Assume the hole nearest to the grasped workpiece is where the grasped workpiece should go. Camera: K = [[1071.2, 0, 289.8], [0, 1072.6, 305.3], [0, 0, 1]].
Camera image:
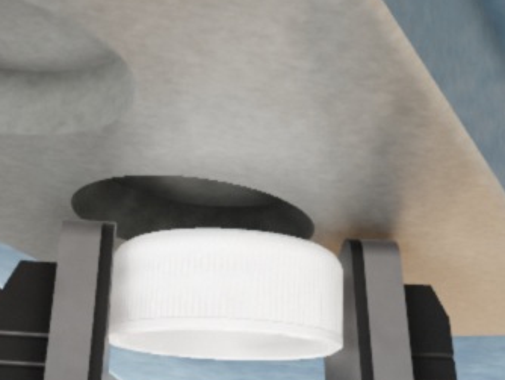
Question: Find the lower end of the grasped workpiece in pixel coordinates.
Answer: [228, 251]

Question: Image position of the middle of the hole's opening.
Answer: [193, 219]

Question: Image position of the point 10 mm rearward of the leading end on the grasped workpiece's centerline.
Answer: [225, 322]

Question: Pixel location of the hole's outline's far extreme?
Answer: [191, 253]

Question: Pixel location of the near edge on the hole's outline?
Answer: [195, 177]

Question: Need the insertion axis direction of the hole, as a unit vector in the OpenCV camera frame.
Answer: [0.09, -0.97, 0.24]

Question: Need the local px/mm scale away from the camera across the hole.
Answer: 2.3

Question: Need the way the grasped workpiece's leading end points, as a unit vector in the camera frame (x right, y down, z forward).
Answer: [0.03, -0.99, 0.17]

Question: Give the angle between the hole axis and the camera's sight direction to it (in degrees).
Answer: 72 deg

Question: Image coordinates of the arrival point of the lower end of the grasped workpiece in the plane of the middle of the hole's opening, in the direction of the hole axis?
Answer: [230, 228]

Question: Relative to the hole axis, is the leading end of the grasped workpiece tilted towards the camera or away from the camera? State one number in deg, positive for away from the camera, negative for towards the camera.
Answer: -4

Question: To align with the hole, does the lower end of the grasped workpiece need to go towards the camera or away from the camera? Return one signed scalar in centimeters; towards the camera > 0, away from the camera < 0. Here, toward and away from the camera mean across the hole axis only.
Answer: 0.20

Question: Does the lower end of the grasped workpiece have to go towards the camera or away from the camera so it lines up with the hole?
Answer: Towards

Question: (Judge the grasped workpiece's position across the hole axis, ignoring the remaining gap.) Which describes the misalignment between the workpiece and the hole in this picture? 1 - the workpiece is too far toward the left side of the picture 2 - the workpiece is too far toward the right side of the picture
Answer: 2

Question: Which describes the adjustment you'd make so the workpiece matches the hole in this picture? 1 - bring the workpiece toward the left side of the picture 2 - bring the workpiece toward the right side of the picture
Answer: 1

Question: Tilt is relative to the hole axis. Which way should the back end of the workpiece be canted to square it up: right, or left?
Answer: It should be canted left.

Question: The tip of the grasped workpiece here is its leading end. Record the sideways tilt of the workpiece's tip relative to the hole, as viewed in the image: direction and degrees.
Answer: Left, 3°
